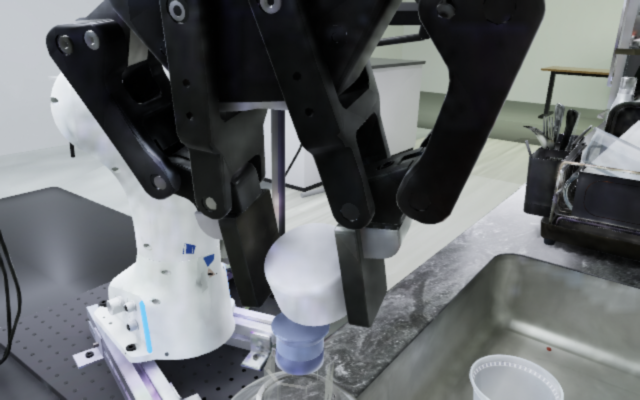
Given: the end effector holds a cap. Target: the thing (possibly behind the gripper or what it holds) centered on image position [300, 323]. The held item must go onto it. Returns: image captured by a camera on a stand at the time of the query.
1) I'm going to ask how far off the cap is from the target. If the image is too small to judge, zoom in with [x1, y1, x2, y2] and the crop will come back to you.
[270, 240, 430, 400]
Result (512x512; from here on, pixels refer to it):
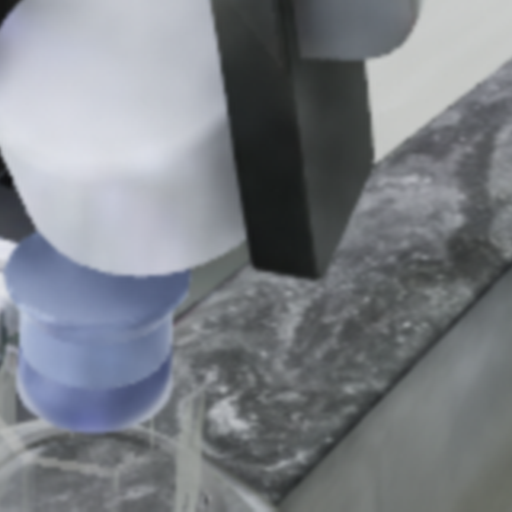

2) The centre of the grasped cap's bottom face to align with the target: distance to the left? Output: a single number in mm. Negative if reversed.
+6.8

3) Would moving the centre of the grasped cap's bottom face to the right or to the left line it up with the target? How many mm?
6.8 mm left
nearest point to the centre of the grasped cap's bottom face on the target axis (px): (98, 174)
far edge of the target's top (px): (99, 215)
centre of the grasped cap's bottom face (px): (160, 151)

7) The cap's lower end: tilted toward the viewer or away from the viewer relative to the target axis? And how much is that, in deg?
23° away

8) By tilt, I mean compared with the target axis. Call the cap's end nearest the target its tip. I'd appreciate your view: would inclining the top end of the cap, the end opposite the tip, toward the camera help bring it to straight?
No

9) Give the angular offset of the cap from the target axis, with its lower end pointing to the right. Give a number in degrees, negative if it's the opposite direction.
+14

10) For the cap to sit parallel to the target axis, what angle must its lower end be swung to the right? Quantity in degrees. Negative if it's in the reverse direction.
-14
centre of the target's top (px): (97, 267)
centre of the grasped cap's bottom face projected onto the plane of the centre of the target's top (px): (158, 241)
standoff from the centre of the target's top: 11.6 mm
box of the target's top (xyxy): [4, 216, 190, 323]

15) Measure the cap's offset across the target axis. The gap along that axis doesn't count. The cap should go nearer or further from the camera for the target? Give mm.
Nearer, 5.2 mm.

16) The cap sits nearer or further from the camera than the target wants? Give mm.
Further, 5.2 mm.
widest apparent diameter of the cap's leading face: 288 px
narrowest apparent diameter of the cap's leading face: 226 px
